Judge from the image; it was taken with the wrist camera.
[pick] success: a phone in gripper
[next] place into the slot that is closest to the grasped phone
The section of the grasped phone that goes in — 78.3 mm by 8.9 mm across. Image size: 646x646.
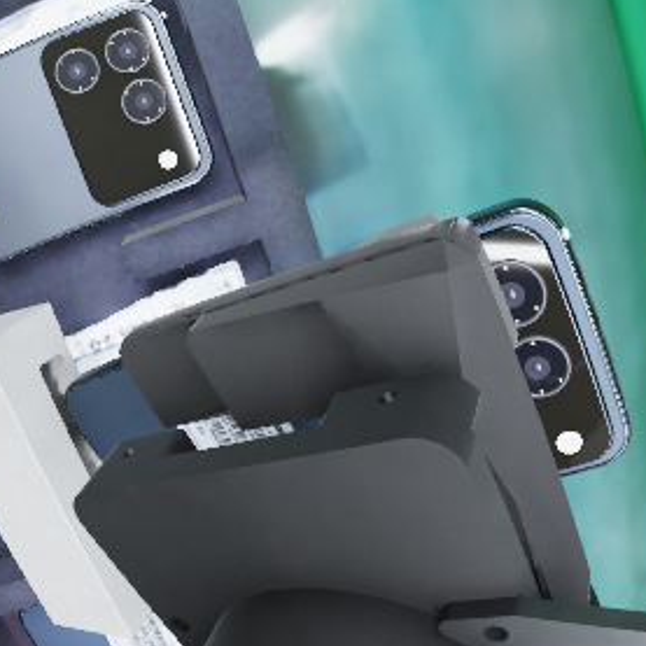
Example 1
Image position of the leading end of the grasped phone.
[122, 477]
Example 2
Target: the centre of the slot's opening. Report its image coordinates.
[98, 465]
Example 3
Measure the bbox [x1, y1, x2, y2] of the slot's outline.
[37, 351, 153, 568]
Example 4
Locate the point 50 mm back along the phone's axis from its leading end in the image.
[237, 443]
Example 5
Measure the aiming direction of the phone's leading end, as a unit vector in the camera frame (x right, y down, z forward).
[-0.82, 0.28, 0.50]
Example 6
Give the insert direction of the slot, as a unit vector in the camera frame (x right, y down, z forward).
[-0.85, 0.08, 0.53]
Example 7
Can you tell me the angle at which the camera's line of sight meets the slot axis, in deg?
44.2 degrees
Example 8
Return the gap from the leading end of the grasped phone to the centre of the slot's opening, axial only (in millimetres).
5 mm
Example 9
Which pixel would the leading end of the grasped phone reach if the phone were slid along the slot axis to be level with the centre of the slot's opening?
[112, 478]
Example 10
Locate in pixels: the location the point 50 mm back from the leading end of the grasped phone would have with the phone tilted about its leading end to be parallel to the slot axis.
[242, 476]
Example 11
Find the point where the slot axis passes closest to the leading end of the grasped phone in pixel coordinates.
[108, 464]
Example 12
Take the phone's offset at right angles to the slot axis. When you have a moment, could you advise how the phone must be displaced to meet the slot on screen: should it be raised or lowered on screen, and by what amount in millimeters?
Raised, 5 mm
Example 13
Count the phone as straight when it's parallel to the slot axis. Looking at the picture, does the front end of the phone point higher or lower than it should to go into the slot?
lower
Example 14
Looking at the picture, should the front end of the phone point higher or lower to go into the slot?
higher
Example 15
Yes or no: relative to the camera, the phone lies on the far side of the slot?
Yes
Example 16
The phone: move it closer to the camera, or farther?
Closer
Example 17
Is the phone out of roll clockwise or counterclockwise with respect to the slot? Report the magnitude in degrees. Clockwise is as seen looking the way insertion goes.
counterclockwise, 6.2 degrees
